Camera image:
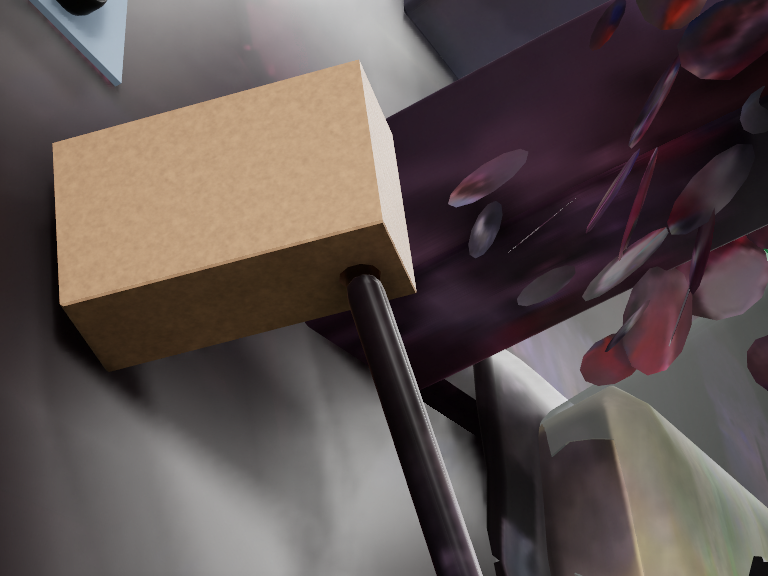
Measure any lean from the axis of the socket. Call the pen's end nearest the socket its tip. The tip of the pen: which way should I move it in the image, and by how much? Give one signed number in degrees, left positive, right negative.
-7°
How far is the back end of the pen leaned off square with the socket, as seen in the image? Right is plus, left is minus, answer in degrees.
7°
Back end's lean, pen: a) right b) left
a
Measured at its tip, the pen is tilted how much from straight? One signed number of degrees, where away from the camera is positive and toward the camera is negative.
+10°
